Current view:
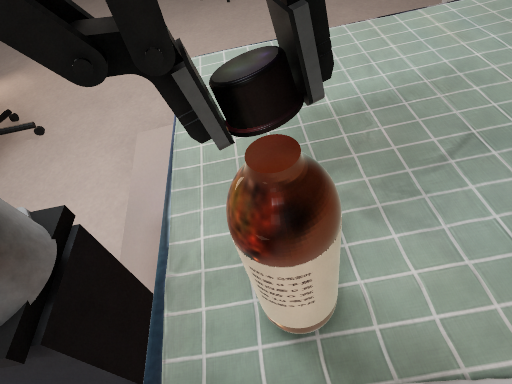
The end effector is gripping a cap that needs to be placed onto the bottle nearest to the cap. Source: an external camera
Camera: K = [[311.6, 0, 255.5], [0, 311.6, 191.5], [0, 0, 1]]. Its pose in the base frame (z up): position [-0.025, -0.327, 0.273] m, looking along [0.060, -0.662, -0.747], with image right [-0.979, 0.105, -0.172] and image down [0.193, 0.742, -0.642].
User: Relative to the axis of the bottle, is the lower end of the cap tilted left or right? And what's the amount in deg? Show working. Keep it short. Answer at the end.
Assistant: Lower end at (264, 112)
20 mm back along its center line: (245, 66)
If it were straight, that would be at (255, 66)
The difference has a component of 10.1 px left
At about 2.74 px/mm, that's 10.1 / 2.74 = 3.7 mm
Its back end leans asin(3.7 / 20) = 11° that way, so its lower end points right
=> 11° right
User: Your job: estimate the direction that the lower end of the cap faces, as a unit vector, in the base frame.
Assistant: [-0.18, 0.16, -0.97]
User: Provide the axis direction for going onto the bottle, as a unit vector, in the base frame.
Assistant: [0.00, 0.00, -1.00]
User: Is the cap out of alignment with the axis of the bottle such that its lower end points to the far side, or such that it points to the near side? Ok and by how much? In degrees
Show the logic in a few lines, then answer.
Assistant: If it were straight, the cap would be seen about 55° from end-on
It's seen about 65° from end-on
Its back end leans 65 - 55 = 10° to the far side, so its lower end points to the near side
=> 10° to the near side
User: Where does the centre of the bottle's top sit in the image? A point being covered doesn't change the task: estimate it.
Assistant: (272, 152)
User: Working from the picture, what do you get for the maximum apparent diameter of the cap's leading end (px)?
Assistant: 83
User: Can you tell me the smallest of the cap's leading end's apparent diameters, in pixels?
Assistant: 36
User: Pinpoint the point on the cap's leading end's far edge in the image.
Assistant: (262, 96)
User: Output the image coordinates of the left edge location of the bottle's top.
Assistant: (244, 158)
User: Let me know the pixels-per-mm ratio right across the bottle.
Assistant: 2.2
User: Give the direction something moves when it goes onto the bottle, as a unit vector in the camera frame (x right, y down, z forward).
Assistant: [0.17, 0.64, 0.75]
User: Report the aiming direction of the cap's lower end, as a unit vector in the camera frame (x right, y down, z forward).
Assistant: [0.36, 0.71, 0.61]
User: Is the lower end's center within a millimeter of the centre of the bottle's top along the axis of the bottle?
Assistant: No
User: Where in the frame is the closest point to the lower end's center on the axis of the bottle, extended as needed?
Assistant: (265, 112)
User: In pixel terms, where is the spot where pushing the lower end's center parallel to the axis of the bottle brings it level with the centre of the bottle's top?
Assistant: (271, 152)
